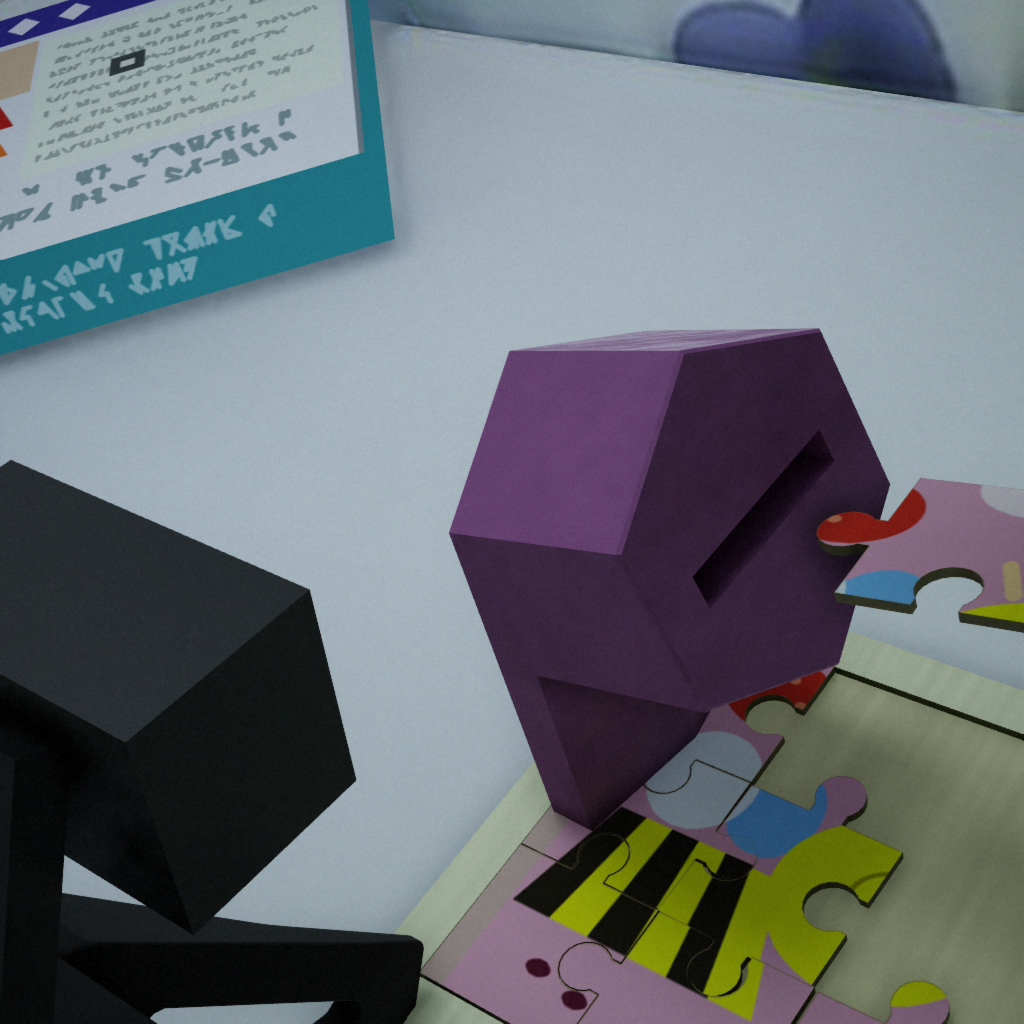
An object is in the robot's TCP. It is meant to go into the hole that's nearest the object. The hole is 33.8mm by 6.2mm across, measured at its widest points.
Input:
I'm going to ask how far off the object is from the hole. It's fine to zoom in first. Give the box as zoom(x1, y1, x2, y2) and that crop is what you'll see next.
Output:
zoom(424, 250, 1024, 850)
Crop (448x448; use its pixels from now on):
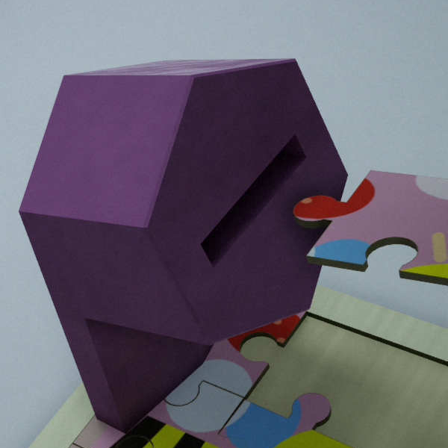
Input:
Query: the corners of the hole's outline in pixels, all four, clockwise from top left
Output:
[295, 133], [306, 157], [213, 268], [200, 244]
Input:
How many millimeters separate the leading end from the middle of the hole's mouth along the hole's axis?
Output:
3.0 mm
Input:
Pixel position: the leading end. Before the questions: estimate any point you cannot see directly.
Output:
[295, 209]
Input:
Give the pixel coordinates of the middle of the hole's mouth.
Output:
[255, 199]
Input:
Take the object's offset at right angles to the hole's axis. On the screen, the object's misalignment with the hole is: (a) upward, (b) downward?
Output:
(b) downward
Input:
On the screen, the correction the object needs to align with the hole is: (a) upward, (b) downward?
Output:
(a) upward
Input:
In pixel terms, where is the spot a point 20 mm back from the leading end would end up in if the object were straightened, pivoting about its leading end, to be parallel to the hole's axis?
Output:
[379, 217]
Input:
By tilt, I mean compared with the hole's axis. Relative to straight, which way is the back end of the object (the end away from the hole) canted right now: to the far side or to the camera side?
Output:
Far side
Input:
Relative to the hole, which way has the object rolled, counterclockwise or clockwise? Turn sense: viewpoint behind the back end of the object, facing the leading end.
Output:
clockwise
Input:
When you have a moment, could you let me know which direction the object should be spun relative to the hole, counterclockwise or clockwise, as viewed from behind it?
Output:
Counterclockwise
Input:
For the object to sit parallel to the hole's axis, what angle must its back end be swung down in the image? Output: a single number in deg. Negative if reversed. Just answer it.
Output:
-1
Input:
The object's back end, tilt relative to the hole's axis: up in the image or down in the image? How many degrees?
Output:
1° down
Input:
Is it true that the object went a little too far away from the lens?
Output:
Yes
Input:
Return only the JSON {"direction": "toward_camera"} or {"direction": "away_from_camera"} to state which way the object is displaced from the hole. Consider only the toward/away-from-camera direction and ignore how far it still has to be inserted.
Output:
{"direction": "away_from_camera"}
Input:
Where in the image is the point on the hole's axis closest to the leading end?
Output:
[267, 200]
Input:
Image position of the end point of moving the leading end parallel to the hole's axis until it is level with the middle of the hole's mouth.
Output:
[284, 207]
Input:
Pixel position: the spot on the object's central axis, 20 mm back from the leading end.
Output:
[391, 221]
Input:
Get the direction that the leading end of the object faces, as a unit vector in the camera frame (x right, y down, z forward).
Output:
[-0.80, -0.11, 0.59]
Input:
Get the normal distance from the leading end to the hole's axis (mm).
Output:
9.0
